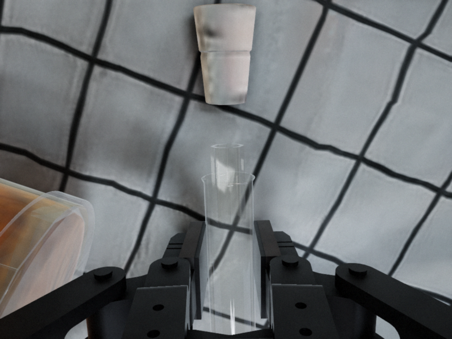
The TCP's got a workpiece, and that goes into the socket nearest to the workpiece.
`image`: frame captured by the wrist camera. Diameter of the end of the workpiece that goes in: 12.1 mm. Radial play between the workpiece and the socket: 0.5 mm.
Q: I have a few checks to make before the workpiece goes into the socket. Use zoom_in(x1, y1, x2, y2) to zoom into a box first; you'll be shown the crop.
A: zoom_in(100, 40, 320, 260)
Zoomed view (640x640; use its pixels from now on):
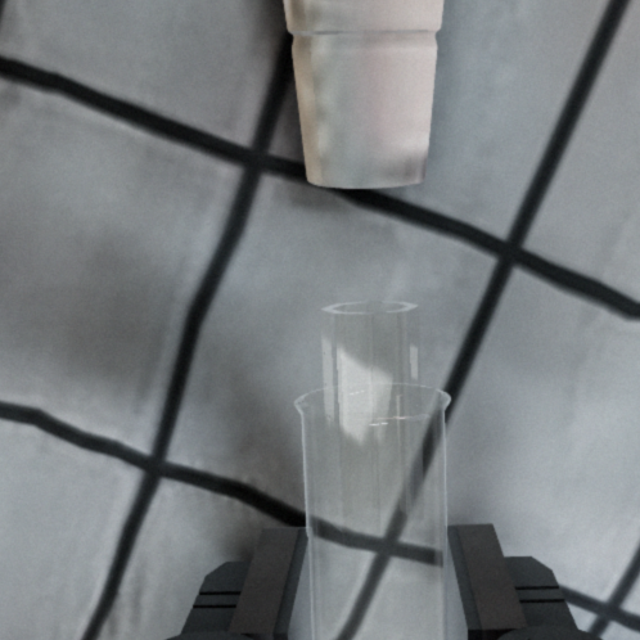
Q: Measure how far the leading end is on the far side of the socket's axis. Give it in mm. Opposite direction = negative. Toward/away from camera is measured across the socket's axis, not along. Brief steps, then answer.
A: Leading end at (369, 307), socket at (366, 181)
Gap along the axis ≈ 16.8 mm
Pushed straight in, it lands at (367, 178)
Its miss has a component of 2.2 px further from the camera
Scale that way ≈ 1.03 px/mm
Offset = 2.2 / 1.03 = 2.1 mm
=> 2.1
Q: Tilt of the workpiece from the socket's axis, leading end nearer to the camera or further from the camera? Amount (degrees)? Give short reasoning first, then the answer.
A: Leading end at (369, 307)
30 mm back along its center line: (376, 524)
If it were straight, that would be at (372, 516)
The difference has a component of 10.0 px nearer to the camera
At about 3.08 px/mm, that's 10.0 / 3.08 = 3.2 mm
Its tail end leans asin(3.2 / 30) = 6° that way, so its leading end points further from the camera
=> 6° further
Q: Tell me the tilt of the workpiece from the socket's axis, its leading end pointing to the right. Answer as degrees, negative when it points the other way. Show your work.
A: Leading end at (369, 307)
30 mm back along its center line: (376, 524)
If it were straight, that would be at (372, 516)
The difference has a component of 3.7 px to the right
At about 7.23 px/mm, that's 3.7 / 7.23 = 0.5 mm
Its tail end leans asin(0.5 / 30) = 1° that way, so its leading end points to the left
=> -1
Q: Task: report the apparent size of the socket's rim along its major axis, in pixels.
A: 106
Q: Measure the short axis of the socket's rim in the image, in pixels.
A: 14
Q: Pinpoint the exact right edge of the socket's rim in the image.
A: (419, 180)
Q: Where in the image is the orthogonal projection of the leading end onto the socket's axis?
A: (368, 311)
